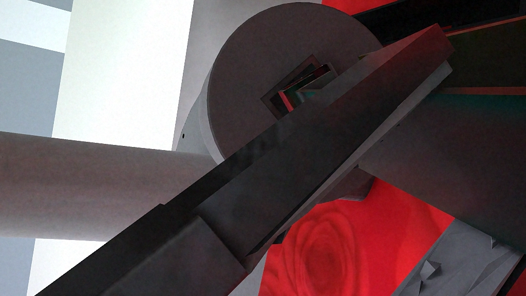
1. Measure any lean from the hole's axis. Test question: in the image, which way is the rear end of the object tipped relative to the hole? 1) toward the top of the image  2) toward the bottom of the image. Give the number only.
2
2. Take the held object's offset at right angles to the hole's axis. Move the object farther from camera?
No
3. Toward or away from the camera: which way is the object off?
Away from the camera
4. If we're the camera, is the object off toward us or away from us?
away from us
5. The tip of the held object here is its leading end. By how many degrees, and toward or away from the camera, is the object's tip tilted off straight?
7.1 degrees, away from the camera.
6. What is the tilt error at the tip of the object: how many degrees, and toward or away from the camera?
7.1° away from the camera
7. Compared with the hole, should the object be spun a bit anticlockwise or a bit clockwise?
anticlockwise
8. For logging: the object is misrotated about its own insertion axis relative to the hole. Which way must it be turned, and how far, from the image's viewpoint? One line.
counterclockwise 9.5 degrees
